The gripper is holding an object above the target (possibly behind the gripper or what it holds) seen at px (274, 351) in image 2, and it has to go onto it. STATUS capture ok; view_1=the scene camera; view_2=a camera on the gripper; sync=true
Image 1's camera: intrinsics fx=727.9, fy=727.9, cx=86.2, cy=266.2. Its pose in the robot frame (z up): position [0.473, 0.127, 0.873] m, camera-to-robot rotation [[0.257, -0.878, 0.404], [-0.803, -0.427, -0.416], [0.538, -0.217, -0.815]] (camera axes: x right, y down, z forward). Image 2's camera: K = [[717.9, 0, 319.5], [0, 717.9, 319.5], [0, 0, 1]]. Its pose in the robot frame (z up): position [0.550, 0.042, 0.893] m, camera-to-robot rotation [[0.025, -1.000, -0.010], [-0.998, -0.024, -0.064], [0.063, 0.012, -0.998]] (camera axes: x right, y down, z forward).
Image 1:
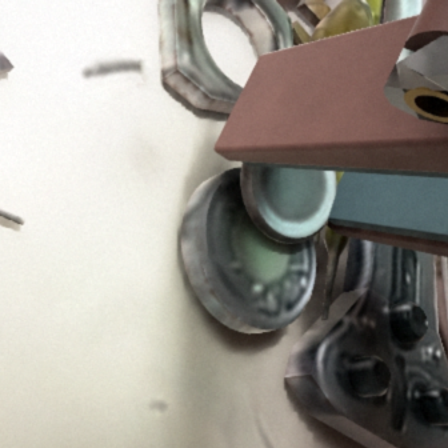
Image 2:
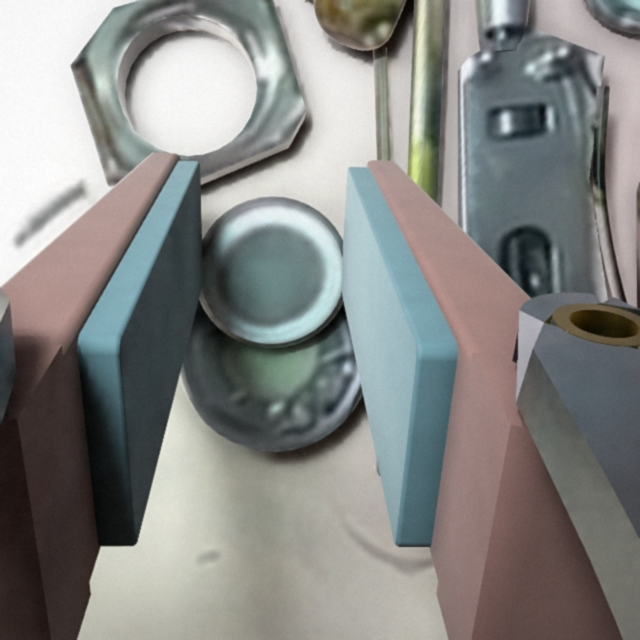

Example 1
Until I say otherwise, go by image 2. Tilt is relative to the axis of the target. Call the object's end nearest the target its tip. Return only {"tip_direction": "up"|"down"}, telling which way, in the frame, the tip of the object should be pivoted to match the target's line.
{"tip_direction": "down"}
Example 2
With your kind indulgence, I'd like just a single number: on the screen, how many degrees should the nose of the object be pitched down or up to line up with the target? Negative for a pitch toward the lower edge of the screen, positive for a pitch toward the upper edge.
-13.0°
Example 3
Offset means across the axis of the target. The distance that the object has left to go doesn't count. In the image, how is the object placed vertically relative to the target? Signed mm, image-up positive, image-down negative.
+13 mm
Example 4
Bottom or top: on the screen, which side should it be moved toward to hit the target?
bottom
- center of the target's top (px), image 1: (263, 245)
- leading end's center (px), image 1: (284, 183)
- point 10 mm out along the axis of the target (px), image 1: (303, 232)
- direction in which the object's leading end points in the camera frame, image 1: [-0.47, 0.01, 0.88]
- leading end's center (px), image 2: (272, 272)
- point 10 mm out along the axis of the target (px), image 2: (274, 355)
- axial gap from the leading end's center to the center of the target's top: 4 mm
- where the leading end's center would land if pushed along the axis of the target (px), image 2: (272, 273)
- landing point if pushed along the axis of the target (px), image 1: (271, 189)
